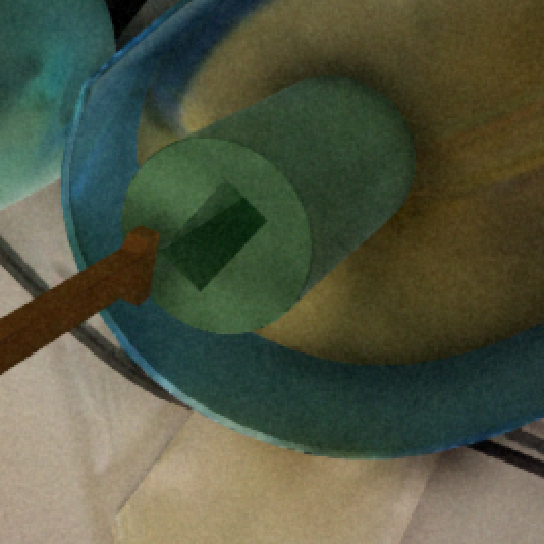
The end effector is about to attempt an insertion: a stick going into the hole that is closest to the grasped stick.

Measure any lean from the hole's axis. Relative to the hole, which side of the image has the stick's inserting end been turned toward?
Right

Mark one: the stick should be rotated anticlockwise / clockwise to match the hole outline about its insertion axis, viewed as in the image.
clockwise

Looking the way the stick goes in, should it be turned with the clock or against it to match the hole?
With it

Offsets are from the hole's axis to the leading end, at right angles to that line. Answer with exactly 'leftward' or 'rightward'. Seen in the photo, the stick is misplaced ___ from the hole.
leftward

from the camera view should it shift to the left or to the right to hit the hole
to the right

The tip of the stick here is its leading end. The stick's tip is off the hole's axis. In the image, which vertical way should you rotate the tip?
Down

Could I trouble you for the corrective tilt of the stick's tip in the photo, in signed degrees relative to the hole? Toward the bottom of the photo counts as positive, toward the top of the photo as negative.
+3°

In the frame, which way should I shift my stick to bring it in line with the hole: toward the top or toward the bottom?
top

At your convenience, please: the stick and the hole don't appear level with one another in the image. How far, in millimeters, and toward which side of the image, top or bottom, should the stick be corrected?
Toward the top, 4.3 mm

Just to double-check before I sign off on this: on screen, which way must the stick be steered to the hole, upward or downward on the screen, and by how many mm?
Upward, 4.3 mm
